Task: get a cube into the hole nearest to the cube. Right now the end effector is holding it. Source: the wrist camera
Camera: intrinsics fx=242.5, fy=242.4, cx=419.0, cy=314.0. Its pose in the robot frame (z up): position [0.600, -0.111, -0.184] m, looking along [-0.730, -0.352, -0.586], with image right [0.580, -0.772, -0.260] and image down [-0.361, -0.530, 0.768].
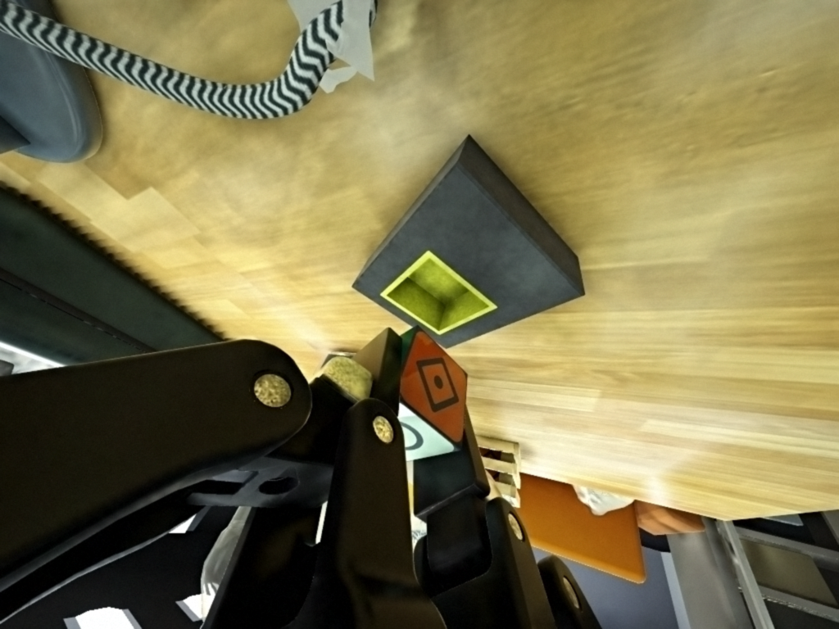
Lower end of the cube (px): [416, 364]
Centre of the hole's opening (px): [434, 300]
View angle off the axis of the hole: 49.9°
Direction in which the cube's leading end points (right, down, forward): [0.21, -0.58, 0.79]
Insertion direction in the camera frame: [0.26, -0.77, 0.59]
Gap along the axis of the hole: 25.7 mm
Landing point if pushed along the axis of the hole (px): [431, 314]
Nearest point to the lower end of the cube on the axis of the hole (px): [419, 352]
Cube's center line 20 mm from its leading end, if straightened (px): [400, 414]
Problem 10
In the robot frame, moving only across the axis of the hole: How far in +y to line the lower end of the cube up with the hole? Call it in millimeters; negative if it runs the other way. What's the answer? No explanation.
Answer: 5.2
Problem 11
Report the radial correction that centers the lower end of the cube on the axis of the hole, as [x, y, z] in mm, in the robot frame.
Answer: [9.0, 5.2, 0.0]
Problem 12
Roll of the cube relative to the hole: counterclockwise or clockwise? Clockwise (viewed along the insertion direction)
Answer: Clockwise
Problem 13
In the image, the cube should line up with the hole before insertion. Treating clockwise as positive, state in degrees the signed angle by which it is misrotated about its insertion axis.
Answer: +6.4°
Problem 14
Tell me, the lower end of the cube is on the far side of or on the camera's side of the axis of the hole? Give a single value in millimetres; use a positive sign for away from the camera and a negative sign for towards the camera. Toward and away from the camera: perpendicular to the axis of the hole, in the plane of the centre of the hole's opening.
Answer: 10.4
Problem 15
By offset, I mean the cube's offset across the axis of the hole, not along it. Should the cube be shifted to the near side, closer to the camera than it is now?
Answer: Yes
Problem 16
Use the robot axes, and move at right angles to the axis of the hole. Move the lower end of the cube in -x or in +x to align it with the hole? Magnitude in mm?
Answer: +x, 9.0 mm
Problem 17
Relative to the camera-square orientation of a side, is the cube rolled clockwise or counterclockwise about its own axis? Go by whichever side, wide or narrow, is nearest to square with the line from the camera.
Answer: Clockwise
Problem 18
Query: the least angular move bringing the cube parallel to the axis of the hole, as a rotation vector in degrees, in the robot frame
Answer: [8, -14, 0]
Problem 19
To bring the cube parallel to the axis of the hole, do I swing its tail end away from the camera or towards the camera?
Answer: Away
